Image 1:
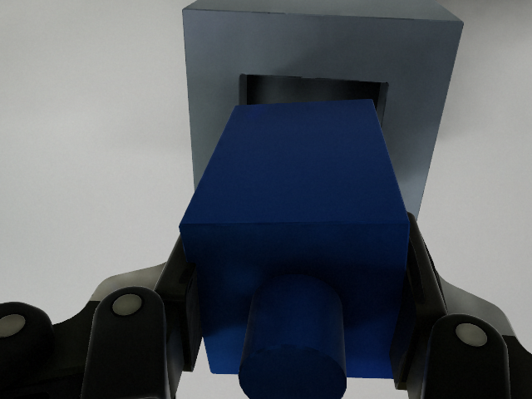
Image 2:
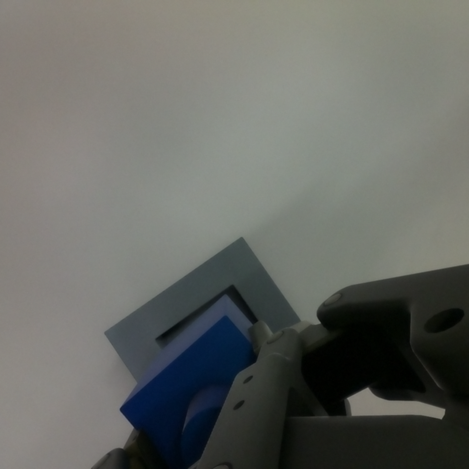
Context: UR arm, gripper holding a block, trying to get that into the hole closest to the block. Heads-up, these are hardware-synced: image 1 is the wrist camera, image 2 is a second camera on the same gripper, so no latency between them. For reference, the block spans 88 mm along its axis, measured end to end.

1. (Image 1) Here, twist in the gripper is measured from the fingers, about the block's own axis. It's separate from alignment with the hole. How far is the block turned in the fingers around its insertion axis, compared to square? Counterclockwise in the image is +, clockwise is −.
6°

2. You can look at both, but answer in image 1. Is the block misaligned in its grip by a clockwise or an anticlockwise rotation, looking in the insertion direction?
Anticlockwise

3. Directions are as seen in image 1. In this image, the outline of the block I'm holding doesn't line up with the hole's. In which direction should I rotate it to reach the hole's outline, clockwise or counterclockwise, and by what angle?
Clockwise, 6°.

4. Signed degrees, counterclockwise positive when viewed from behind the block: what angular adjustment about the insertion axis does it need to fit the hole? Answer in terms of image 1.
-6
